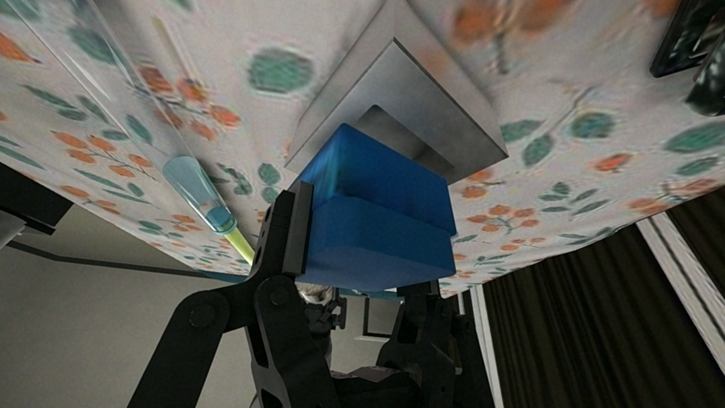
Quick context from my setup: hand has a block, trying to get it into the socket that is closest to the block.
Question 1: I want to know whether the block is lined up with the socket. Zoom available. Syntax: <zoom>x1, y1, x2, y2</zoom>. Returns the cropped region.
<zoom>210, 0, 540, 330</zoom>
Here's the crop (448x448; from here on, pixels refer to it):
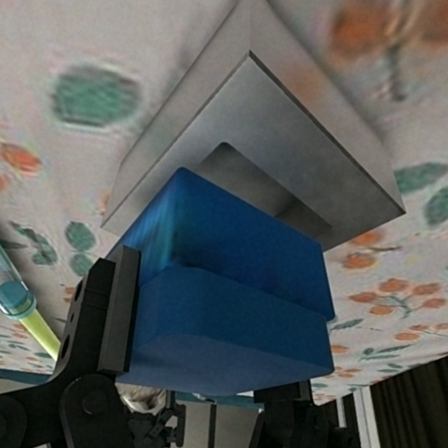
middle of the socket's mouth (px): [230, 228]
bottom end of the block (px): [206, 251]
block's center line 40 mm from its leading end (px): [205, 348]
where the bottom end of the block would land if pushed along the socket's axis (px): [210, 211]
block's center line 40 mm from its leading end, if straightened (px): [197, 347]

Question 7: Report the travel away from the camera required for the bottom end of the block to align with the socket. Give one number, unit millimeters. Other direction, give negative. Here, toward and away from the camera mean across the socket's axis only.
10.2

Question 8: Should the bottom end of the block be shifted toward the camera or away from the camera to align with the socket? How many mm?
away, 10.2 mm

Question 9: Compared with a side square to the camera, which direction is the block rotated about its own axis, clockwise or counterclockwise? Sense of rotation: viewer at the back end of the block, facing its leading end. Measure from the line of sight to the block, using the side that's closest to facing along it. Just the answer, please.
clockwise

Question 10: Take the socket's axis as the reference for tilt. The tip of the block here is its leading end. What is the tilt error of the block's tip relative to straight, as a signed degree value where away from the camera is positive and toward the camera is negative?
-1.8°

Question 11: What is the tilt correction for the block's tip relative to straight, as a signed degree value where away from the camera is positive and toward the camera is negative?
+1.8°

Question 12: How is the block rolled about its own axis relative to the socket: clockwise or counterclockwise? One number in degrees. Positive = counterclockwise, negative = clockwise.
2.9

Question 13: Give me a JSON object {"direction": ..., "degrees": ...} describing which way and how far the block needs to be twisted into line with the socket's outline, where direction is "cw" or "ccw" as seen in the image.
{"direction": "cw", "degrees": 2.9}
